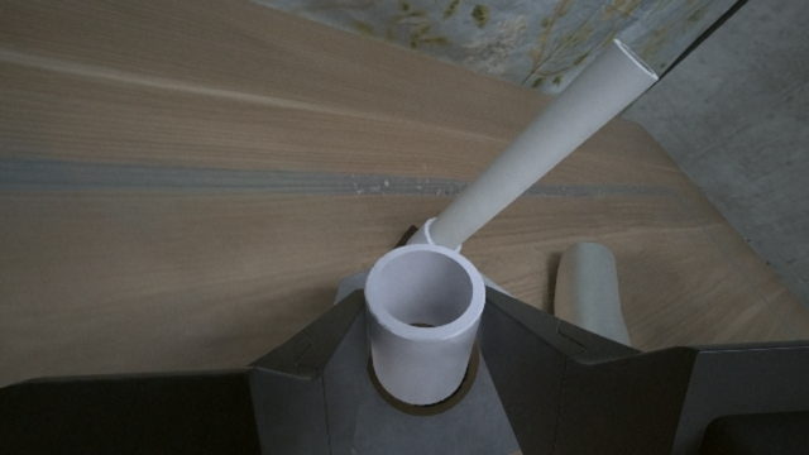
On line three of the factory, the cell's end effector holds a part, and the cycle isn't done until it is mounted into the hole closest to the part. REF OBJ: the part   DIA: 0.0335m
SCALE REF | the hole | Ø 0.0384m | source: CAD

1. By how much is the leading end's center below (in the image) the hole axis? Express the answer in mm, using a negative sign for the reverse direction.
2.7
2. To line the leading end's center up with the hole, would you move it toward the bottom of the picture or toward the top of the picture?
Up
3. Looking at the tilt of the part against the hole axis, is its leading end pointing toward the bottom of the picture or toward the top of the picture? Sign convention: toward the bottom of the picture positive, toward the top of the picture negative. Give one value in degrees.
20
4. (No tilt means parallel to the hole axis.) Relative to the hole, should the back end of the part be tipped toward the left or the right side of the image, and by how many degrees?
Toward the left side, 7 degrees
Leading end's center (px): (419, 355)
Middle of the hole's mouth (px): (421, 350)
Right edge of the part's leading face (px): (466, 357)
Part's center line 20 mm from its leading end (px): (421, 325)
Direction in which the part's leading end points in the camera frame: [0.00, 0.74, 0.67]
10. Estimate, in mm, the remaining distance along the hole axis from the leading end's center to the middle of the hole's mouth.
Can't tell exactly when looking along the axis: roughly 6 to 21 mm. A side view would help.
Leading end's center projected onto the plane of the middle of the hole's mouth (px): (421, 358)
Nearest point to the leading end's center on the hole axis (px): (419, 347)
